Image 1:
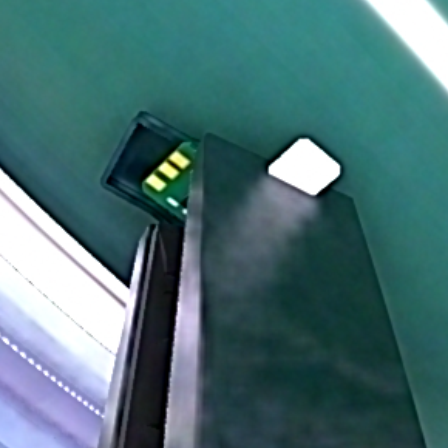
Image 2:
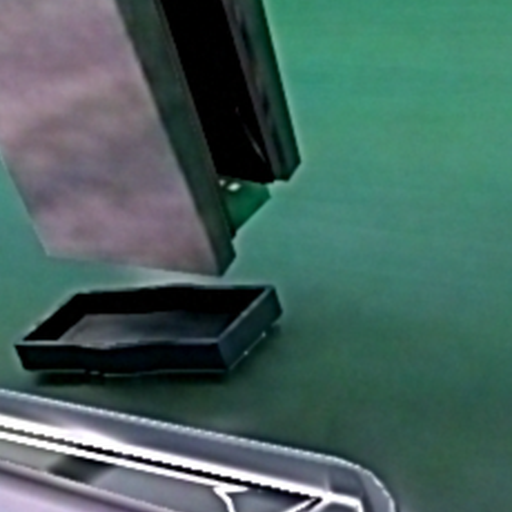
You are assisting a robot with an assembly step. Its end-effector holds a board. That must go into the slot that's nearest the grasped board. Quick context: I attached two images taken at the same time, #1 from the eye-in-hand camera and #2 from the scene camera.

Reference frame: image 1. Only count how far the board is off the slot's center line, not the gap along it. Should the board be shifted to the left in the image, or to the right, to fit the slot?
It should be shifted to the left.
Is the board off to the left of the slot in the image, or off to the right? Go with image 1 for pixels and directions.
It's off to the right.
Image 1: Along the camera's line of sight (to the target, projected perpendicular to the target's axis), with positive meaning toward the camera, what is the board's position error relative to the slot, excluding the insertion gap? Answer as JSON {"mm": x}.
{"mm": 3.5}
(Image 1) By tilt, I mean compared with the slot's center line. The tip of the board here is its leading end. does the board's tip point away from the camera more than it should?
no
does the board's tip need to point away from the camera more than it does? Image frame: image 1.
yes
